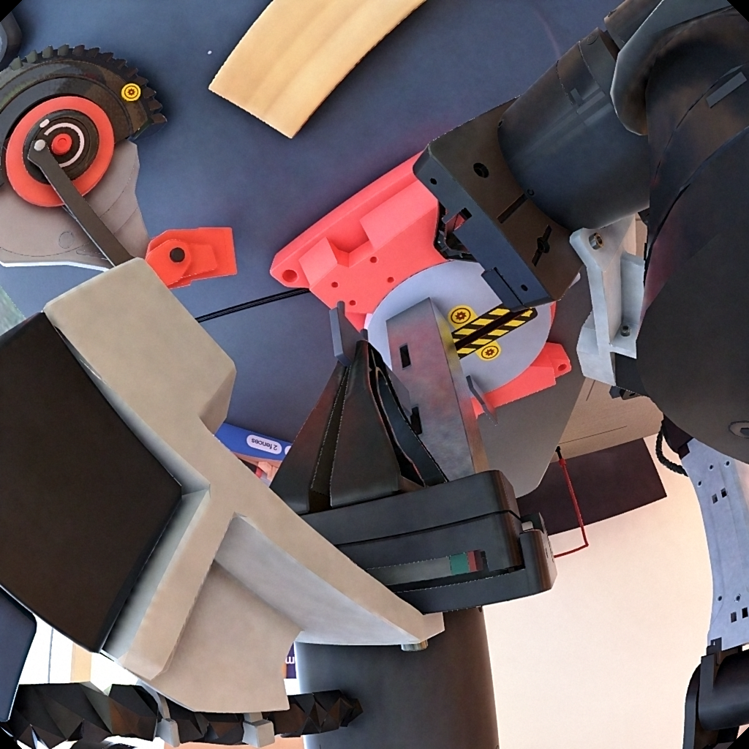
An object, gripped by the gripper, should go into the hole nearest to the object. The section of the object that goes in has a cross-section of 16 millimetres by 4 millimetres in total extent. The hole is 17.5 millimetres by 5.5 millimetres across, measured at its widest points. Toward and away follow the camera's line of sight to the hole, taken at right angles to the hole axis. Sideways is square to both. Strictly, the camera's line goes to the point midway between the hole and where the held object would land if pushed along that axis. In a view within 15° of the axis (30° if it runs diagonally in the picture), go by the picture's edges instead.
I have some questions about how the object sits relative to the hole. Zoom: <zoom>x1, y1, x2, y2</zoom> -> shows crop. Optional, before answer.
<zoom>370, 370, 470, 470</zoom>
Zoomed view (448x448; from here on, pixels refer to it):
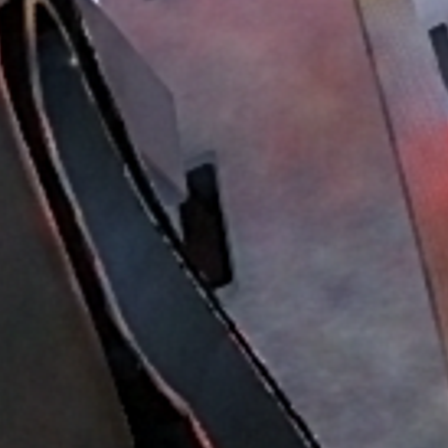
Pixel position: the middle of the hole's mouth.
(202, 228)
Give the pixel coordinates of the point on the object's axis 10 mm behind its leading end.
(128, 109)
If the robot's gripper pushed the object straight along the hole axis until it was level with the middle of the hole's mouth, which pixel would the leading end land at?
(215, 198)
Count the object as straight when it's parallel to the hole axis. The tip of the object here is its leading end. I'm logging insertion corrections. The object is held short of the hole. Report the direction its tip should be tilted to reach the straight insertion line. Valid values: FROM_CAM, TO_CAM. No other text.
TO_CAM
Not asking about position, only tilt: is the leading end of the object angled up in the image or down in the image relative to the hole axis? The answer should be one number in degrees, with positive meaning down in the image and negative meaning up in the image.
3
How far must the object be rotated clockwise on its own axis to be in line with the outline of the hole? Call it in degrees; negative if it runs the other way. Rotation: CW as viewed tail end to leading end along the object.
-1
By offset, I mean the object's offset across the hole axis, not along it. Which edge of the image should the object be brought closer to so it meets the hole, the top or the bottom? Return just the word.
bottom
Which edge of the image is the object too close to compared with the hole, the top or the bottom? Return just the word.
top
